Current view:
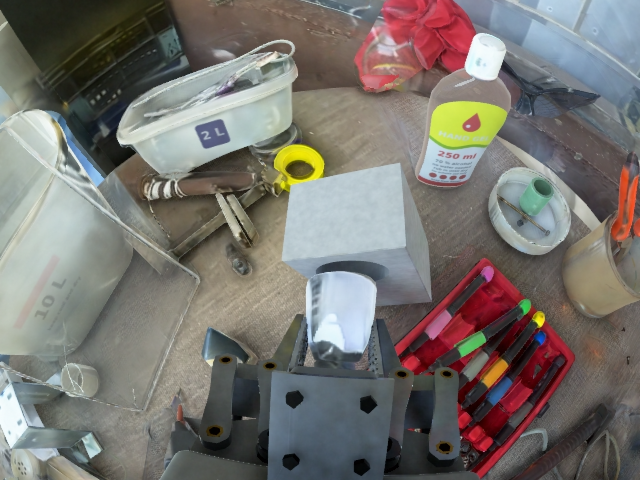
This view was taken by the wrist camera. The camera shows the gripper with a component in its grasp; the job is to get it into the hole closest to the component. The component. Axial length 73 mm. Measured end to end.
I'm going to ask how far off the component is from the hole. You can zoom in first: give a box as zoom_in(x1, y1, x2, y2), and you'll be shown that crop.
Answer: zoom_in(250, 230, 440, 420)
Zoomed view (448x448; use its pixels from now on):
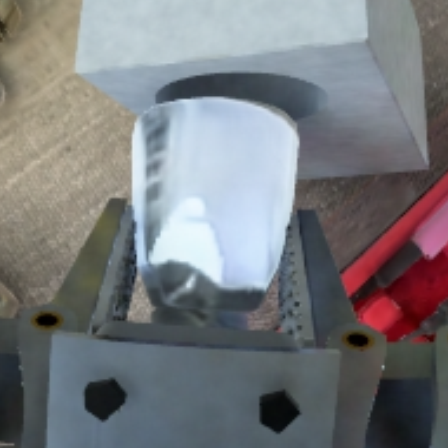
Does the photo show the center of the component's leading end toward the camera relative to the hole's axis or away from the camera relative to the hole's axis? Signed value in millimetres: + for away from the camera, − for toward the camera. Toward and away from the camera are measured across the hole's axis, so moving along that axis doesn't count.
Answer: +8.0
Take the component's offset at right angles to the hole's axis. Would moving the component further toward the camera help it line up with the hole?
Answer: Yes
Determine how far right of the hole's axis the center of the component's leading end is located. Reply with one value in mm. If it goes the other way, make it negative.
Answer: -6.5
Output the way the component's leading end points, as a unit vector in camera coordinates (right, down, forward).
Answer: [0.06, -0.90, 0.43]
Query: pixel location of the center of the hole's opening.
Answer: (241,101)
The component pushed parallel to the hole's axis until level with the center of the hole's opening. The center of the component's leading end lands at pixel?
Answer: (216,110)
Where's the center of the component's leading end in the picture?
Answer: (215,121)
